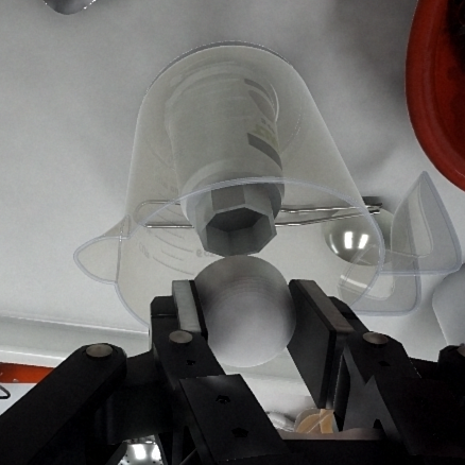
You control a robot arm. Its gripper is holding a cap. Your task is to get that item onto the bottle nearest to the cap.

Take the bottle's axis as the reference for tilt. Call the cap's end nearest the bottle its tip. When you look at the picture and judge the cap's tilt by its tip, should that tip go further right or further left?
The tip should go further right.
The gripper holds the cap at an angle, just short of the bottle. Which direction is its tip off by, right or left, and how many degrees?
Left, 7 degrees
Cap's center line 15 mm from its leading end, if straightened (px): [243, 346]
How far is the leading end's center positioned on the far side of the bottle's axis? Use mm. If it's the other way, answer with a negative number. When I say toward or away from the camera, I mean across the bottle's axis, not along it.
4.5
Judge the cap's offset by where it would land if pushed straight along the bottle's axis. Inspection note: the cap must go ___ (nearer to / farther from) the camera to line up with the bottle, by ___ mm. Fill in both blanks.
Nearer to, 4.5 mm
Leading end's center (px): [237, 304]
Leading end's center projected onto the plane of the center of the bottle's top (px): [229, 242]
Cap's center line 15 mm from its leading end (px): [247, 326]
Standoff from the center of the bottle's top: 25.5 mm
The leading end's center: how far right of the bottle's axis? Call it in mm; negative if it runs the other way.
-2.8
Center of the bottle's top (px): [236, 232]
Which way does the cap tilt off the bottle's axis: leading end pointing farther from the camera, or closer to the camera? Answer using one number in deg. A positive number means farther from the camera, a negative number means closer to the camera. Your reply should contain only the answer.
29
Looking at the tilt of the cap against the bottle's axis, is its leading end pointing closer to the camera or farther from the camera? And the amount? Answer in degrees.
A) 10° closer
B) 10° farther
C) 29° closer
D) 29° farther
D
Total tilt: 30°
